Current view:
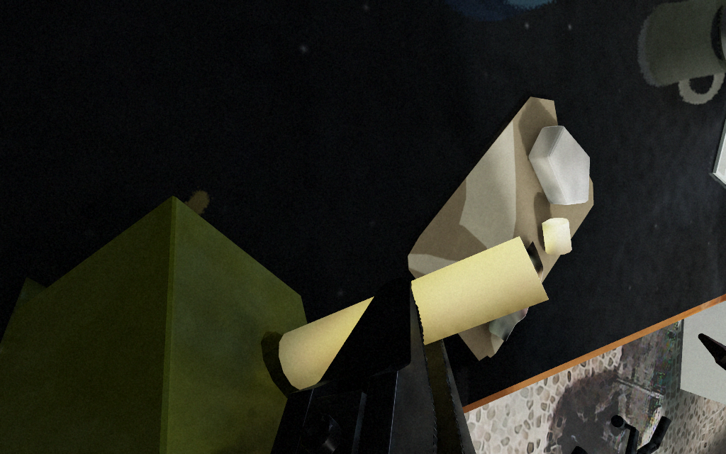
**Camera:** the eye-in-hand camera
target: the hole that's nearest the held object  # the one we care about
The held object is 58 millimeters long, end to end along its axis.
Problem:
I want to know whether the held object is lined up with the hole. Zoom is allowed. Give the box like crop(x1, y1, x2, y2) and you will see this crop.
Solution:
crop(230, 154, 530, 454)
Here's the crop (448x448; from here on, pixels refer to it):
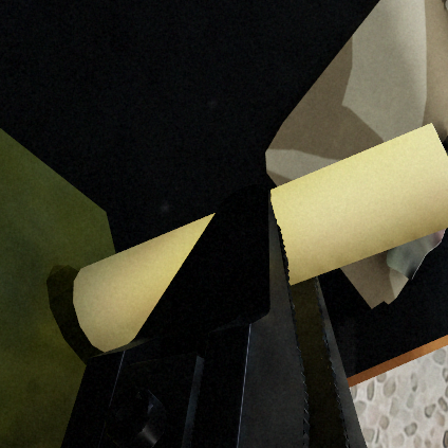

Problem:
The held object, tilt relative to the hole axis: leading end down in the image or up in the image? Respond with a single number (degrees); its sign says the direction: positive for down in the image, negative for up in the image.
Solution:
-9.4

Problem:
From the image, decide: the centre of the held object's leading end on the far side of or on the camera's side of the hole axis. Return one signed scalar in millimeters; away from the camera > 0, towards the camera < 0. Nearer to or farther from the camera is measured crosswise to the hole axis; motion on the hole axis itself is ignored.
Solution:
0

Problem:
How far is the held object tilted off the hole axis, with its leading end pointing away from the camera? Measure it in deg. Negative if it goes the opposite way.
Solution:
+6.4

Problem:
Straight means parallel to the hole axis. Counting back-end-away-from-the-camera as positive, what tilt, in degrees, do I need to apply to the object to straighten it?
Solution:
6.4 degrees
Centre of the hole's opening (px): (85, 317)
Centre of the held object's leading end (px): (99, 308)
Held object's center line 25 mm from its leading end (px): (237, 254)
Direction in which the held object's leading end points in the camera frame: [-0.87, 0.41, 0.29]
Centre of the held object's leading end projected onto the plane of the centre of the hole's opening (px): (85, 317)
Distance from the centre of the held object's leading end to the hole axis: 0 mm
